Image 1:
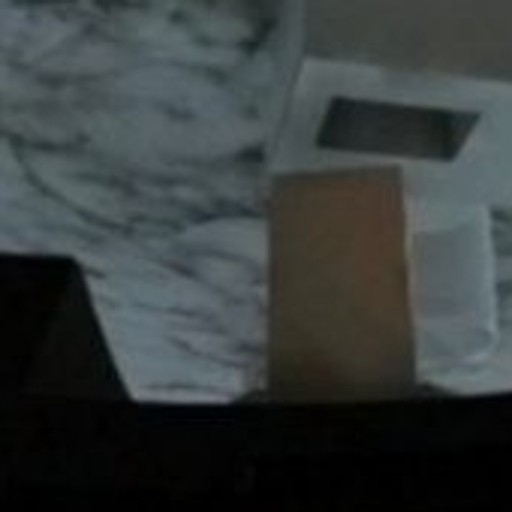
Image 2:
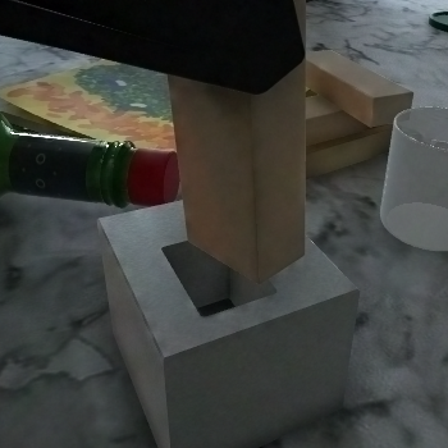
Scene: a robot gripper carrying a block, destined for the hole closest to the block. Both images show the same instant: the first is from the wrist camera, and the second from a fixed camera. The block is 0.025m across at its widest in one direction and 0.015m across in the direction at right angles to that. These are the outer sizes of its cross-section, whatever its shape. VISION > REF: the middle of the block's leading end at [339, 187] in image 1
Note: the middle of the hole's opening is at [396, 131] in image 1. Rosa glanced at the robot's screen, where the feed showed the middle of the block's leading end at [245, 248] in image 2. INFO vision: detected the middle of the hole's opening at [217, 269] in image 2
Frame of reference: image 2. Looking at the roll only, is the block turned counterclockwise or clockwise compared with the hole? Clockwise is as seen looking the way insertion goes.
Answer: counterclockwise
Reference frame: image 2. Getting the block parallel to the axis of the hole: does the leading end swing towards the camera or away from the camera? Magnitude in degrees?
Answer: 1° away
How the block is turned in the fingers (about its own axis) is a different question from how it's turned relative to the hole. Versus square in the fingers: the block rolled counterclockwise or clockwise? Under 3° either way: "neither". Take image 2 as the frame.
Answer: counterclockwise
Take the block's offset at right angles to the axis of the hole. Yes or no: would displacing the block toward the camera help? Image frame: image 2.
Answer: No
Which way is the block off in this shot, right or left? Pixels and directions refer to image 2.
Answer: It's off to the right.
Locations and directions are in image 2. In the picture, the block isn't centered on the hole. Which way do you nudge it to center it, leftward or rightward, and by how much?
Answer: Leftward, 6.9 mm
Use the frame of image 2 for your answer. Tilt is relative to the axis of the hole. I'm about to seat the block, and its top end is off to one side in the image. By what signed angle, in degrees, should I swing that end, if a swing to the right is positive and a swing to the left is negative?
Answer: 4°
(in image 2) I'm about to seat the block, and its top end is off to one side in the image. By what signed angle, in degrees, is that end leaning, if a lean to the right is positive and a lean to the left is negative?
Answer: -4°
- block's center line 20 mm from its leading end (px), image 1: [342, 279]
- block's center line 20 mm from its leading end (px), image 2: [240, 173]
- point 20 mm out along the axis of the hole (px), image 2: [216, 202]
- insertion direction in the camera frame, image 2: [-0.08, 0.86, 0.50]
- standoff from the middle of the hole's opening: 12.6 mm
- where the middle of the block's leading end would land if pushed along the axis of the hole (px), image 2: [244, 290]
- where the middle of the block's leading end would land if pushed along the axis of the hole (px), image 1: [341, 132]
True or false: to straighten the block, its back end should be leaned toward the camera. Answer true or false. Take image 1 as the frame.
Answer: false
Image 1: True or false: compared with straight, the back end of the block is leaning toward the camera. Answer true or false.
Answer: true
